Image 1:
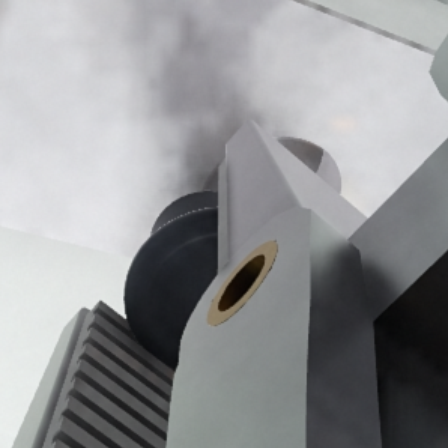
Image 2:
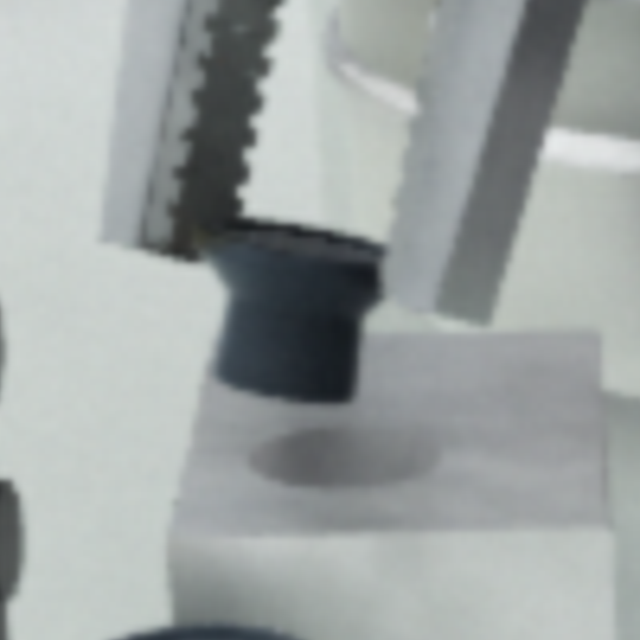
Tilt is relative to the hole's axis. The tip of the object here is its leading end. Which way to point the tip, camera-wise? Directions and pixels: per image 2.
Away from the camera.

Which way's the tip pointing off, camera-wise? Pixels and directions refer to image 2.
Toward the camera.

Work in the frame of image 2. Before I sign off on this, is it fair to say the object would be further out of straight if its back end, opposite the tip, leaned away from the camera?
Yes

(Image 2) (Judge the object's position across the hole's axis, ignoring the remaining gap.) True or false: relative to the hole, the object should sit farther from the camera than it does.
False

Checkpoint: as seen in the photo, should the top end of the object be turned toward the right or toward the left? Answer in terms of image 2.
left

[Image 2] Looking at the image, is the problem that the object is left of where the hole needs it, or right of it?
It's left of it.

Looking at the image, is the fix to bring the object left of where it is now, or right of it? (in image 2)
The fix is to bring it right.

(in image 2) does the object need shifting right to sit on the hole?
yes
